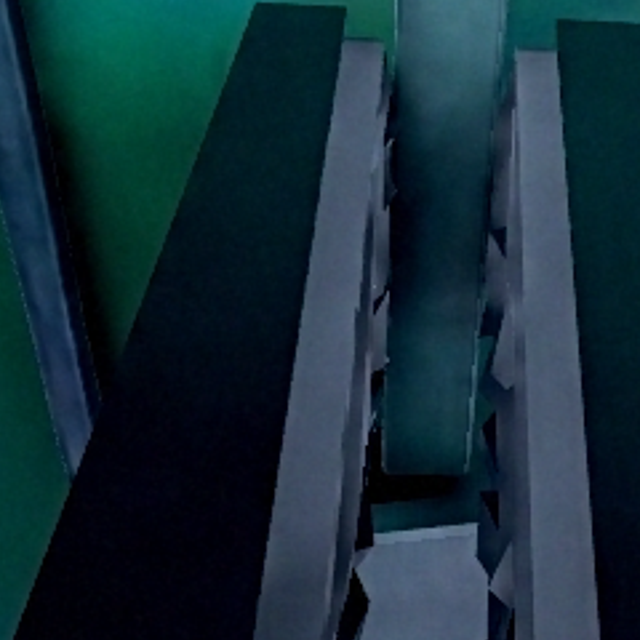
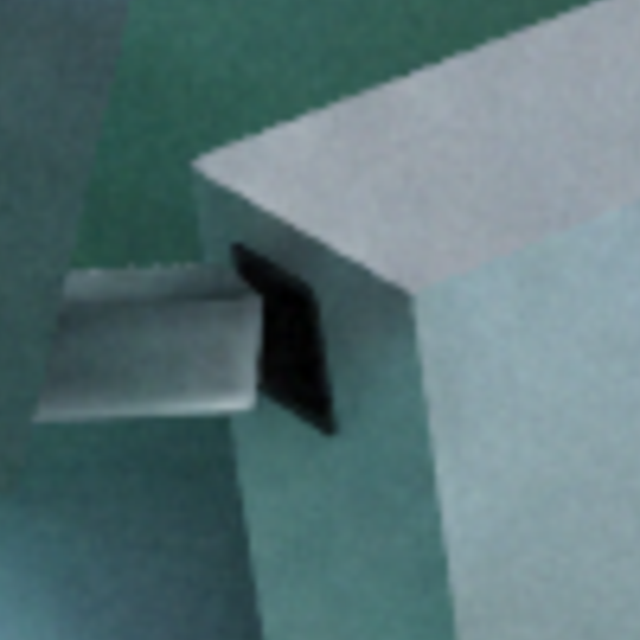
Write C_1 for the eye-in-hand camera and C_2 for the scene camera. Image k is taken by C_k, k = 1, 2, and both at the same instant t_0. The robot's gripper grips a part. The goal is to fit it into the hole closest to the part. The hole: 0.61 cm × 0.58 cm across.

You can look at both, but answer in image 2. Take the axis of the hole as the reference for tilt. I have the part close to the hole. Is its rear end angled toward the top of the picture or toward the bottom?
Top
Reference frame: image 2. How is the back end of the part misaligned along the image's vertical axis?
Tilted up
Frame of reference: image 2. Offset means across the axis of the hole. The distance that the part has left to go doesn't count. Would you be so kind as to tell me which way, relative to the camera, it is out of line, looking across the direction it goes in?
Away from the camera
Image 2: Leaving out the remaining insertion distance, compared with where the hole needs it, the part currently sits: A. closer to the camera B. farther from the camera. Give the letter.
B
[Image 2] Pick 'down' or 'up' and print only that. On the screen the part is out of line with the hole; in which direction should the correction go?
down
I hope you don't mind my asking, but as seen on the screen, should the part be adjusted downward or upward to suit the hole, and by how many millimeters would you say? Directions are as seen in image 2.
Downward, 0.9 mm
